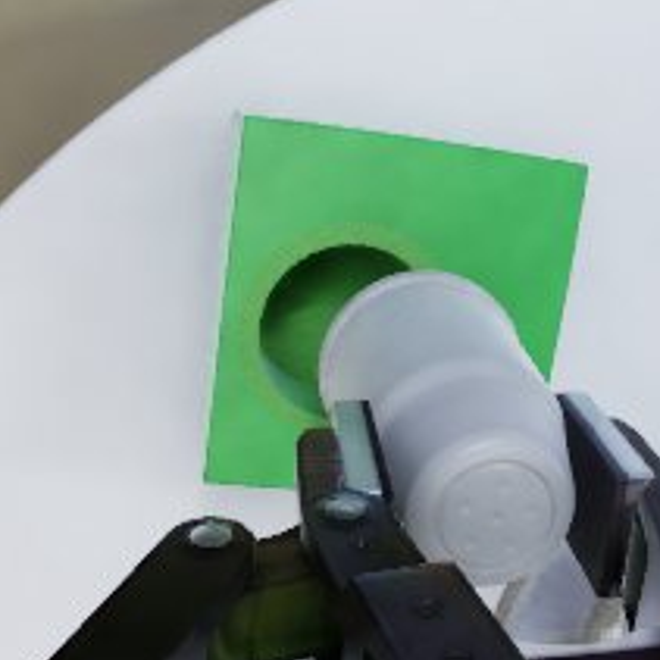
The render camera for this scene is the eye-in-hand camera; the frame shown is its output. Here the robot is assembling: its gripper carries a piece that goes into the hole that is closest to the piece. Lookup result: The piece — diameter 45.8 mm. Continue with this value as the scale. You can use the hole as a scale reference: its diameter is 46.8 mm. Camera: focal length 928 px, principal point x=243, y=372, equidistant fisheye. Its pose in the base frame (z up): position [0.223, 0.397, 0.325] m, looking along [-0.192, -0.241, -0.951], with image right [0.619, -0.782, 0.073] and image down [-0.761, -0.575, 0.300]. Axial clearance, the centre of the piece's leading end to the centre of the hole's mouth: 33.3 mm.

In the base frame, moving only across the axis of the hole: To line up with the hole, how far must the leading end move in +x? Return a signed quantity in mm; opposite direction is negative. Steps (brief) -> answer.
Move right ≈ -9.9 mm, along [0.62, -0.78, 0.00]
Move down in the image ≈ 1.0 mm, along [-0.78, -0.62, 0.00]
x: -9.9 × 0.62 + 1.0 × -0.78 = -6.9 mm
So: -6.9
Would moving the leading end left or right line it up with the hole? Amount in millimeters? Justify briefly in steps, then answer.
Leading end at x=419, y=368, hole at x=349, y=334
Gap along the axis ≈ 33.3 mm
Pushed straight in, it lands at x=387, y=330
Its miss has a component of 37.6 px right
Scale that way ≈ 3.79 px/mm
Offset = 37.6 / 3.79 = 9.9 mm
So: left, 9.9 mm
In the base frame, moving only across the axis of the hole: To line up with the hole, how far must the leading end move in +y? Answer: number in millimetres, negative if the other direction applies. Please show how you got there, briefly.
Move right ≈ -9.9 mm, along [0.62, -0.78, 0.00]
Move down in the image ≈ 1.0 mm, along [-0.78, -0.62, 0.00]
y: -9.9 × -0.78 + 1.0 × -0.62 = 7.1 mm
So: 7.1
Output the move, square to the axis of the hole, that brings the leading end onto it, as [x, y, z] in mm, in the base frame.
[-6.9, 7.2, 0.0]
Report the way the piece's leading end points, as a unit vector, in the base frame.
[0.07, -0.05, -1.00]
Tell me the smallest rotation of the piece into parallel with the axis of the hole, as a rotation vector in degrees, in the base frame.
[3, 4, 0]
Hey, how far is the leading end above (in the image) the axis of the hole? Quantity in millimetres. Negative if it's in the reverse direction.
1.0
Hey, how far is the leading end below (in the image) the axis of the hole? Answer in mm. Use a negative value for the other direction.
-1.0
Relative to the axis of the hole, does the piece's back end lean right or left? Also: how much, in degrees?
left, 5°
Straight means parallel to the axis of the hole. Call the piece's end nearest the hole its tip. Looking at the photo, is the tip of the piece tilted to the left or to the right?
To the right.
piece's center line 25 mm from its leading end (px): x=440, y=408
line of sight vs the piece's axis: 21°
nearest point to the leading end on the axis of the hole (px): x=376, y=373
